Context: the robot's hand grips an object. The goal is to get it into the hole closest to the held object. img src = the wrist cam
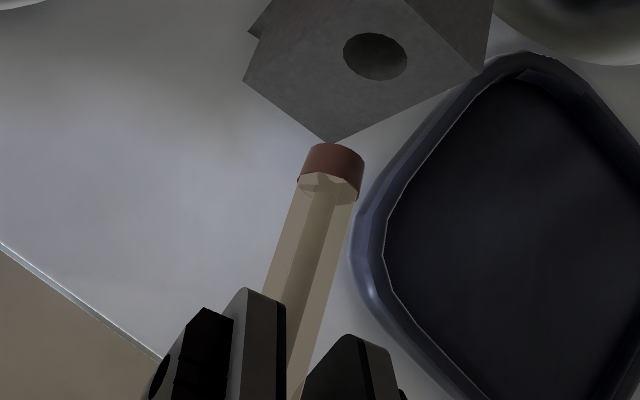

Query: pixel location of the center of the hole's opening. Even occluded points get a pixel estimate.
[374, 57]
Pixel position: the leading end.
[338, 152]
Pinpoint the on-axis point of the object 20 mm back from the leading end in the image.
[312, 238]
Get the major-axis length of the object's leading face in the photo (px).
50
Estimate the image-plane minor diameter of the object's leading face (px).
27
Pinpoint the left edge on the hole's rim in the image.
[342, 48]
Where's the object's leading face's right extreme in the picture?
[363, 159]
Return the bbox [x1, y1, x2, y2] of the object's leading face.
[314, 136, 363, 166]
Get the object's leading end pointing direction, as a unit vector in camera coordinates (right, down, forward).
[0.26, -0.85, 0.46]
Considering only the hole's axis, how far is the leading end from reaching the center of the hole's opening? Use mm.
25 mm
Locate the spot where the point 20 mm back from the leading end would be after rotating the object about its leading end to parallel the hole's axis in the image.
[314, 236]
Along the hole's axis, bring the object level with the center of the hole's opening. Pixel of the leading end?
[364, 63]
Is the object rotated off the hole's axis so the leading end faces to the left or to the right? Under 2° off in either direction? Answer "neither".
neither
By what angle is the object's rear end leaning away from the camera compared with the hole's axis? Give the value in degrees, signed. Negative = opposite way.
2
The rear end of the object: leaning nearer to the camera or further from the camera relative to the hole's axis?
Further
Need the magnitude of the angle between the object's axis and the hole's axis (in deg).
2
